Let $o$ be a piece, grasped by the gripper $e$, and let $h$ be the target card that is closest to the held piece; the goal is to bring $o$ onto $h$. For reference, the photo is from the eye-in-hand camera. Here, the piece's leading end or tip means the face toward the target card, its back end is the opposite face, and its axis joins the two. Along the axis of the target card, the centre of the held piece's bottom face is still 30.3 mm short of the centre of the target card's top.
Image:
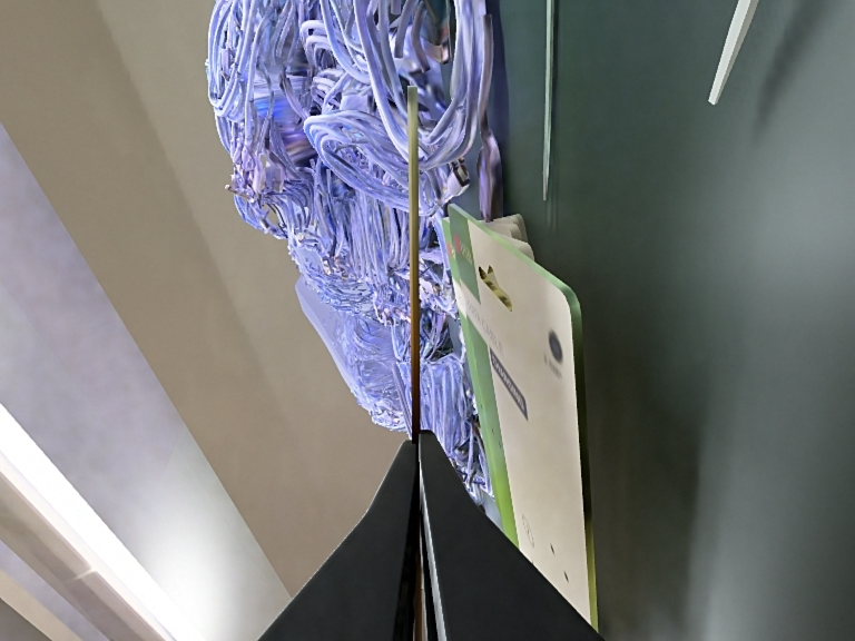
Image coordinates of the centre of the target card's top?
(519,471)
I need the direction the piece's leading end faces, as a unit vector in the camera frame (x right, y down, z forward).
[1.00, -0.01, 0.03]
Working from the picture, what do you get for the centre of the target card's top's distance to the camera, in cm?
17.8 cm
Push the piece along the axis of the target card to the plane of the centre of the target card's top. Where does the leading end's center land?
(499,380)
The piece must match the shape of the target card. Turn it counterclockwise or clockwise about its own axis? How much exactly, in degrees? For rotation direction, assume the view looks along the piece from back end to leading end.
9.7° clockwise
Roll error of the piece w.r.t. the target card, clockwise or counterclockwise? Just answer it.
counterclockwise
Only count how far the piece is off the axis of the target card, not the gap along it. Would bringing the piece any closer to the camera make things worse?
Yes
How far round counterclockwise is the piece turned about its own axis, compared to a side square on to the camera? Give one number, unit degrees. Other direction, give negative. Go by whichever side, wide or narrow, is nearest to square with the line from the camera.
-24.8
